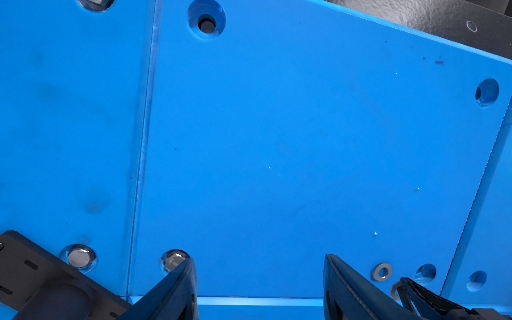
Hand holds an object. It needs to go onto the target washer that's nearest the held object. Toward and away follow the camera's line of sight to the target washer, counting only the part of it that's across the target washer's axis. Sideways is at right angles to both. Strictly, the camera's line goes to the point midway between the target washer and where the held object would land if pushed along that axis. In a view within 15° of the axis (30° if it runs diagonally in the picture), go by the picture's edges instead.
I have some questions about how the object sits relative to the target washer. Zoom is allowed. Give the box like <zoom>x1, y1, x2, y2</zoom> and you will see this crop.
<zoom>330, 220, 430, 320</zoom>
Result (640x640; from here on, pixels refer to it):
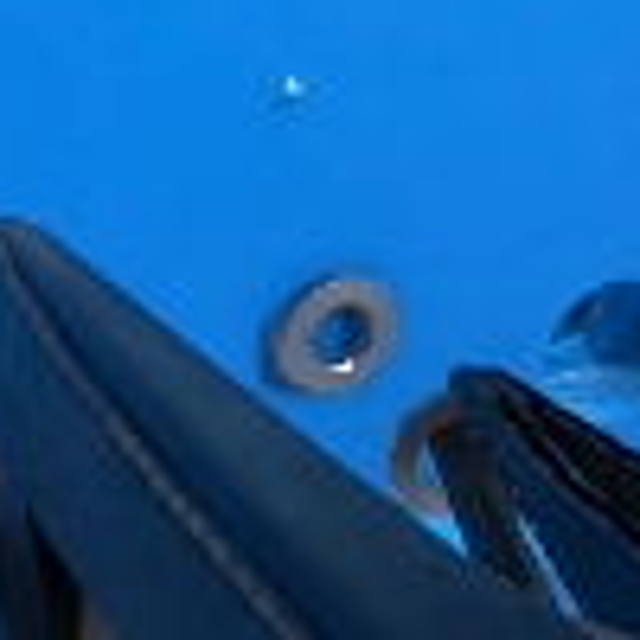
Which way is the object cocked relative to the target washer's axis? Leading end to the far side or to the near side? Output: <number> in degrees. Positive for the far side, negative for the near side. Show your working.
Leading end at (447, 447)
10 mm back along its center line: (481, 480)
If it were straight, that would be at (483, 482)
The difference has a component of 2.7 px to the near side
At about 3.47 px/mm, that's 2.7 / 3.47 = 0.8 mm
Its rear end leans asin(0.8 / 10) = 5° that way, so its leading end points to the far side
=> 5
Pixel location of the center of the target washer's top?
(342, 336)
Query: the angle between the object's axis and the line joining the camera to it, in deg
50 deg
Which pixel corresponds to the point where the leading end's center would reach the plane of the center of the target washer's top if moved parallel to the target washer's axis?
(340, 344)
